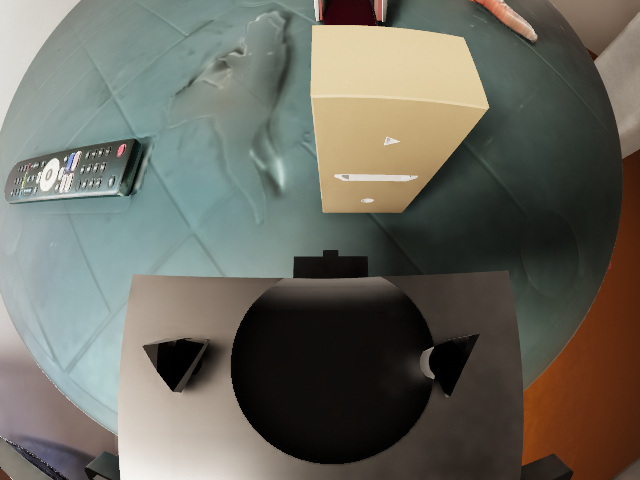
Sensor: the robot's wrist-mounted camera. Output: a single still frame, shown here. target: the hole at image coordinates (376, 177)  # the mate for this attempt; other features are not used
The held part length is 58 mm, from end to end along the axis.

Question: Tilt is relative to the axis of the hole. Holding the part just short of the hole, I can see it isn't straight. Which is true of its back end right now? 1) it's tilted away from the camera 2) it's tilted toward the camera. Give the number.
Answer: 2

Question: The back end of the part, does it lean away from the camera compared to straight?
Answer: No

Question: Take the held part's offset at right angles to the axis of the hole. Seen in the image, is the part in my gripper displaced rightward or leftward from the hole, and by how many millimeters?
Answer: Leftward, 19.9 mm

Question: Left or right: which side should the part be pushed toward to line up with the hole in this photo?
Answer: right

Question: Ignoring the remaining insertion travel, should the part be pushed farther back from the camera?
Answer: Yes.
